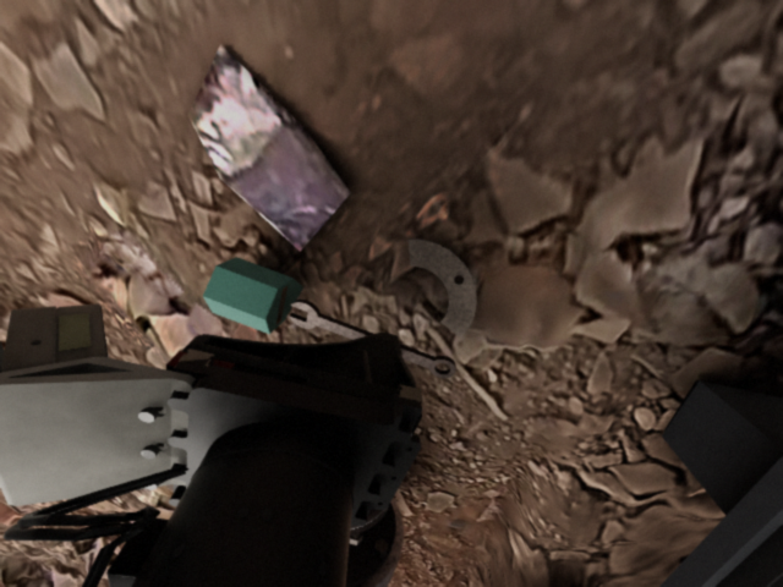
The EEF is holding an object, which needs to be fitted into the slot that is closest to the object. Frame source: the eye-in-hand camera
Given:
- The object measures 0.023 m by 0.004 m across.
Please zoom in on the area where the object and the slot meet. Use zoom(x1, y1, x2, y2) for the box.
zoom(240, 250, 370, 380)
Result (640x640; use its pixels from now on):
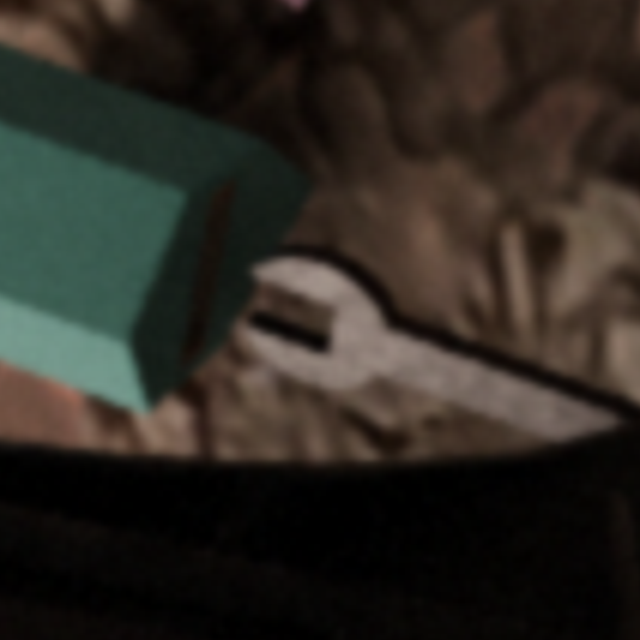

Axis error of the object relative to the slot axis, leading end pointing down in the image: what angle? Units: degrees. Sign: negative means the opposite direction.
0

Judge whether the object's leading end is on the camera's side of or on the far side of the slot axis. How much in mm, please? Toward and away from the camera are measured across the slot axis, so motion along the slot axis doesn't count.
Unclear from this view: probably between 7.0 mm to the camera's side and 4.0 mm to the far side. I'd look again from closer, or from another side.
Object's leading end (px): (252, 291)
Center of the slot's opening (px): (207, 276)
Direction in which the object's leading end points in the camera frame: [-0.94, -0.35, 0.02]
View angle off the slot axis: 71°

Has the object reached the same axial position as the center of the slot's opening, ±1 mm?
No
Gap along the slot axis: 6.4 mm
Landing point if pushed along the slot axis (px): (211, 276)
